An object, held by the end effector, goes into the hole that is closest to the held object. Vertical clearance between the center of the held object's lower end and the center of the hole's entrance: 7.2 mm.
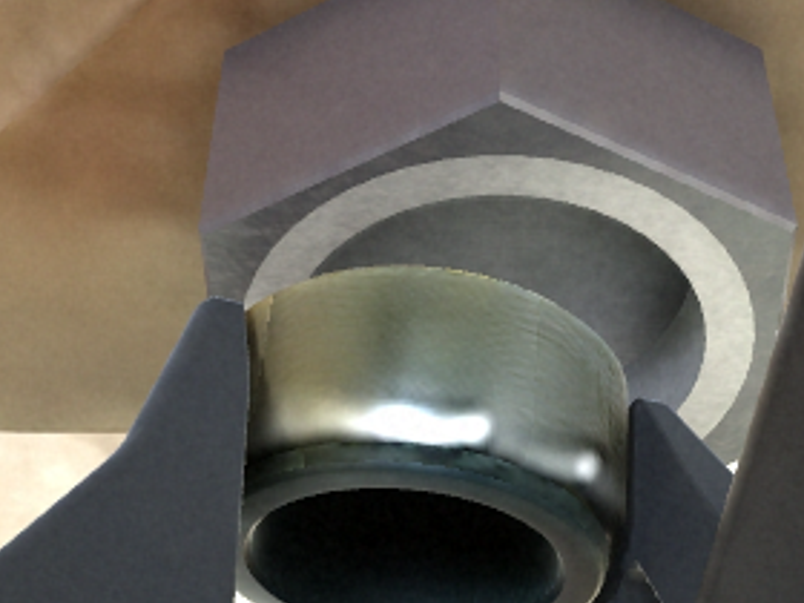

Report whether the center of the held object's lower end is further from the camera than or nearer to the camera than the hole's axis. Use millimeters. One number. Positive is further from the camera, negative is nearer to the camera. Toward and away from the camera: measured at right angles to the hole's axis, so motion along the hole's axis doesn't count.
-4.1

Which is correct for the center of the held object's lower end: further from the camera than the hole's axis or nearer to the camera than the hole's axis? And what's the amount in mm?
Nearer, 4.1 mm

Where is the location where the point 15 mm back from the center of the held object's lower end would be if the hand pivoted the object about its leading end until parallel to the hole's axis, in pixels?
(420, 517)

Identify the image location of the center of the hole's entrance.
(496, 350)

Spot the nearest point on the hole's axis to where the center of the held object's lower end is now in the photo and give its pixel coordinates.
(497, 410)

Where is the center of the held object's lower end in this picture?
(422, 379)

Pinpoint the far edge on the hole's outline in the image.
(494, 485)

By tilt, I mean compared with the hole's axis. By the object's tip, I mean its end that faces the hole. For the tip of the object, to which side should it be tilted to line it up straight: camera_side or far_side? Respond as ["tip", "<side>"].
["tip", "far_side"]

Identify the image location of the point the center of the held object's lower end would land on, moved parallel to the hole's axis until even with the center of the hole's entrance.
(422, 319)

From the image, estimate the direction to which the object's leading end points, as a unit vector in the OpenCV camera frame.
[0.07, -0.79, 0.61]

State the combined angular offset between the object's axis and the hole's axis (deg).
11°
